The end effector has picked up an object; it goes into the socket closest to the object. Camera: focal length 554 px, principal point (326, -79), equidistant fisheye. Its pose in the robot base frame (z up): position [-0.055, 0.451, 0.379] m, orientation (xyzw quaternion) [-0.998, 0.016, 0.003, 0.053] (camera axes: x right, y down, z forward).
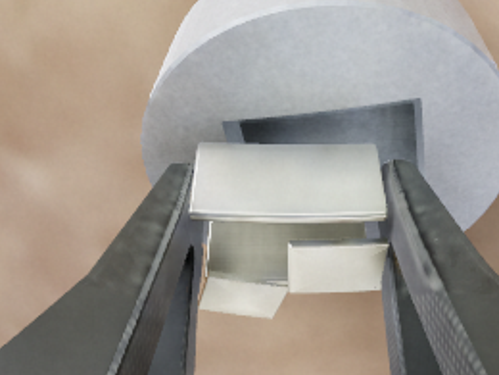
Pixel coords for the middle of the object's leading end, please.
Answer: (286, 177)
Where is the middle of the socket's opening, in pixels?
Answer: (331, 171)
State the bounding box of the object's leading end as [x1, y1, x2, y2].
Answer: [199, 136, 374, 209]
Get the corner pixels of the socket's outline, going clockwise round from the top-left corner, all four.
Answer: (221, 121), (421, 97), (426, 209), (255, 228)
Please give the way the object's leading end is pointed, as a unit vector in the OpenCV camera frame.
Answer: [-0.06, -0.45, 0.89]
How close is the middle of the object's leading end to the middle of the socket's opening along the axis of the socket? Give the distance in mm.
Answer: 2.3 mm
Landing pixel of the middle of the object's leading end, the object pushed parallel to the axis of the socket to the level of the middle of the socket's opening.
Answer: (287, 170)
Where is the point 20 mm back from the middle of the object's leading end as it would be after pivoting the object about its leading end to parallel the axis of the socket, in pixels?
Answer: (283, 256)
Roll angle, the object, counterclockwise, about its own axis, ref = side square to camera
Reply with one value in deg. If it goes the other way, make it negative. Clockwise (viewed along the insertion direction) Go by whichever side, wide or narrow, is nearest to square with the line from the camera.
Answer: -0.5
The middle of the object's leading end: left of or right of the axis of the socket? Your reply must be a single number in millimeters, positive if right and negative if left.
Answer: -8.8
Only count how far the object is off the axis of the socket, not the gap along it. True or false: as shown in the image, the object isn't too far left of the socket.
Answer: False
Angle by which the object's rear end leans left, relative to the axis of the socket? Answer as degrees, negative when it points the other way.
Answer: -1.9
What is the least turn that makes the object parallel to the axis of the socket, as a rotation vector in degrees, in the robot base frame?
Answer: [-8, -1, 0]
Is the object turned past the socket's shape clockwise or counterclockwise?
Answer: clockwise
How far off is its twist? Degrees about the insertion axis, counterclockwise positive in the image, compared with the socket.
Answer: -10.2
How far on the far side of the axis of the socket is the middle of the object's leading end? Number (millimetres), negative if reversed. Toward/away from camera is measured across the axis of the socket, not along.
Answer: -0.5
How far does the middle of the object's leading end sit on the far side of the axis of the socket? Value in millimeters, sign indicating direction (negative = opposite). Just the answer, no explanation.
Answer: -0.5
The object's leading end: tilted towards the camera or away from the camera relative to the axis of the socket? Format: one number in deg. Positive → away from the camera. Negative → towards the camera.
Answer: -8.4
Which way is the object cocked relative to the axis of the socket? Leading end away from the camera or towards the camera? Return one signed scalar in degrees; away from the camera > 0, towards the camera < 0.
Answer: -8.4
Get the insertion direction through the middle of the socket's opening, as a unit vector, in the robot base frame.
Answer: [-0.02, 0.41, -0.91]
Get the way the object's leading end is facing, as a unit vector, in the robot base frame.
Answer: [-0.05, 0.54, -0.84]
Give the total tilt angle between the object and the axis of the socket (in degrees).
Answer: 8.6 degrees
